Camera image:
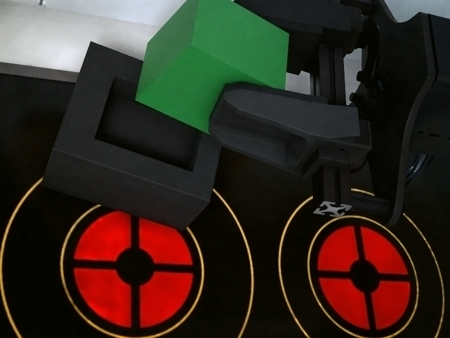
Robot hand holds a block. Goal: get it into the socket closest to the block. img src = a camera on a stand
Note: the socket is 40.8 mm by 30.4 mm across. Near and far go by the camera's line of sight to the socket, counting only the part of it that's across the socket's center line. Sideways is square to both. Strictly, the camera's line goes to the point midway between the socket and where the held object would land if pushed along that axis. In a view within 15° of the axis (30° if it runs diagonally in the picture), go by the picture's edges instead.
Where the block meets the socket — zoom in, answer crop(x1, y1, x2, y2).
crop(40, 0, 300, 260)
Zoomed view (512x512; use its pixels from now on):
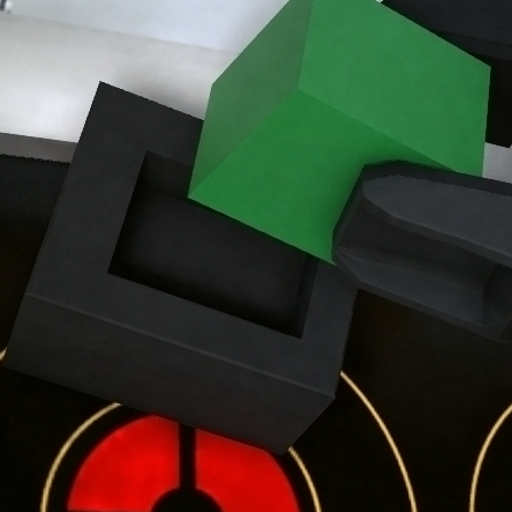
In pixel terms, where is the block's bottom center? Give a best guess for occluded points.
(284, 180)
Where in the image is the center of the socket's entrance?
(223, 243)
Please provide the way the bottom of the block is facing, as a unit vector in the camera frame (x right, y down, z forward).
[-0.56, 0.37, 0.75]
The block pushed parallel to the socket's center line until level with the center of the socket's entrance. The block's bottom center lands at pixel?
(249, 238)
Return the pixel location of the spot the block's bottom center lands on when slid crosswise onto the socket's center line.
(256, 185)
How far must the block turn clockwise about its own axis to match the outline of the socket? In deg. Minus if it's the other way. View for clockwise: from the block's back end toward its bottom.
+3
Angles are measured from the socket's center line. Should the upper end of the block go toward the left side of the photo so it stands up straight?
Yes
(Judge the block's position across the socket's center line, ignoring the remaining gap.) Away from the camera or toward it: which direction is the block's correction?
Toward the camera.
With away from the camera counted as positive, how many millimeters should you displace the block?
-5 mm
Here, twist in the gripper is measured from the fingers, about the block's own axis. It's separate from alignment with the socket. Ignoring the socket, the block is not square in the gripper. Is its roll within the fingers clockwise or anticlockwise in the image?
Clockwise
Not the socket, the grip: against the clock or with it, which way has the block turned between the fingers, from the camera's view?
with
